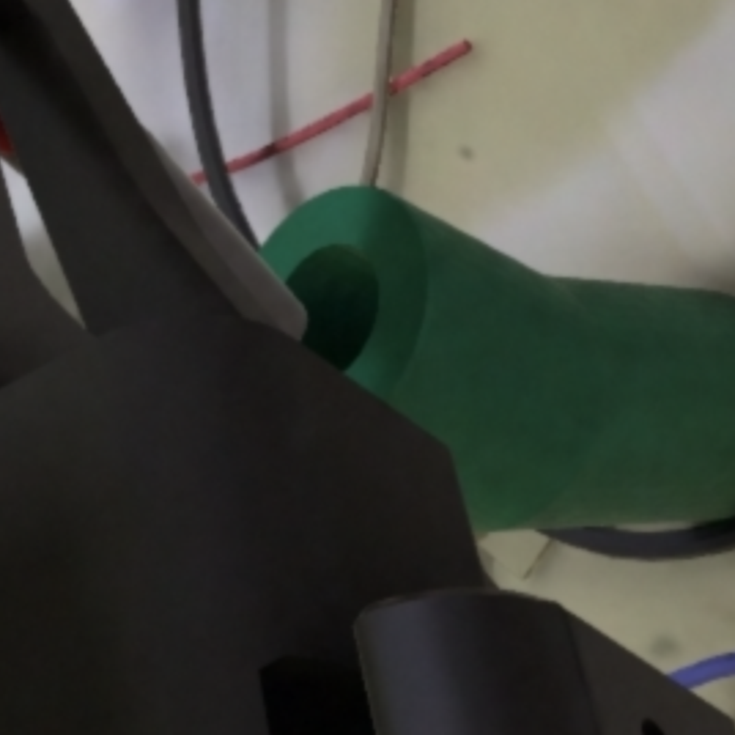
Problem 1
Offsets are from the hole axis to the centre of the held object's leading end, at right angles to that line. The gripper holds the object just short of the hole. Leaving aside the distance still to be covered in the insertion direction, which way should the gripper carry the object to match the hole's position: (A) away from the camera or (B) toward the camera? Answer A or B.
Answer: A
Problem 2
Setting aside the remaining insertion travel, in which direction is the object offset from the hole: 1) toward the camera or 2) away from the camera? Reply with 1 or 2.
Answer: 1
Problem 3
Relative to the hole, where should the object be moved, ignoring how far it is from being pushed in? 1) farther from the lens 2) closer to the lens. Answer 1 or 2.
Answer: 1
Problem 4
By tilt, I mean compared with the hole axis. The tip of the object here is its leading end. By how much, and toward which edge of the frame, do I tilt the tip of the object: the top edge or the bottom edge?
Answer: 13° toward the top edge
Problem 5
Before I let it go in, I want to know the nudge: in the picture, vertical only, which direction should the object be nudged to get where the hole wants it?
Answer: Up
